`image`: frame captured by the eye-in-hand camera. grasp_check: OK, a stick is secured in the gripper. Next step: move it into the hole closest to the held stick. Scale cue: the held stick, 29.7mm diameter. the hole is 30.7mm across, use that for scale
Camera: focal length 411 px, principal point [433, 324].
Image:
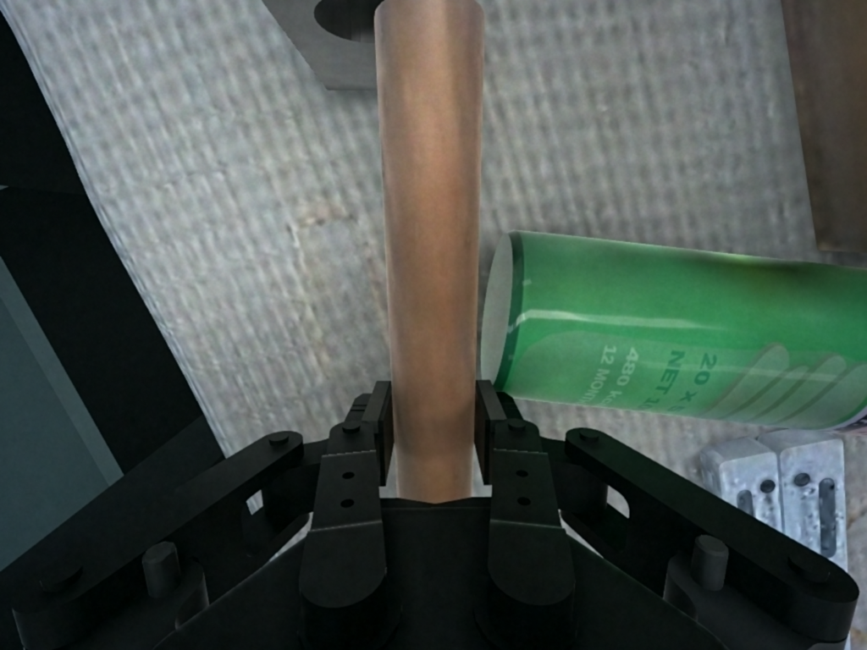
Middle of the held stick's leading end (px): [429, 10]
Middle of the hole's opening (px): [367, 20]
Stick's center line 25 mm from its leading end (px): [430, 114]
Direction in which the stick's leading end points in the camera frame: [-0.01, -0.95, -0.33]
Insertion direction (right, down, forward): [0.00, -0.98, -0.22]
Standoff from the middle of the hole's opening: 3.1 mm
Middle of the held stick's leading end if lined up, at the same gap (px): [367, 32]
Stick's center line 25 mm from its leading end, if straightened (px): [429, 111]

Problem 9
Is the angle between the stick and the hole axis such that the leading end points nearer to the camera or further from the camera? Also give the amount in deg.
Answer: 7 degrees nearer

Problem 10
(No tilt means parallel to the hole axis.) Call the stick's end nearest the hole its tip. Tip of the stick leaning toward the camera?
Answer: Yes

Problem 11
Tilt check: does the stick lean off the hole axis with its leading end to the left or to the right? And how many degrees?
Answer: 1 degree left

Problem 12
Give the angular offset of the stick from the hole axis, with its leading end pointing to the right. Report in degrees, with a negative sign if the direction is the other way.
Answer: -1

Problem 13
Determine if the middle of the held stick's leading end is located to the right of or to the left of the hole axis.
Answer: Right

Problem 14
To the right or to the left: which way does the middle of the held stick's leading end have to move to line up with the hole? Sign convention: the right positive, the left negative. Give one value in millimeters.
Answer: -17.5

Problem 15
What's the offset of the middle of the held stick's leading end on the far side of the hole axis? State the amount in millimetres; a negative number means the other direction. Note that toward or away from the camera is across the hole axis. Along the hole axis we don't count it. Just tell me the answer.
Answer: -13.6

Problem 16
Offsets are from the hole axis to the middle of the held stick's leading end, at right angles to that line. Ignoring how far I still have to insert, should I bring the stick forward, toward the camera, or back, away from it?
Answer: I should bring it back.
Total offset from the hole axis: 22.2 mm
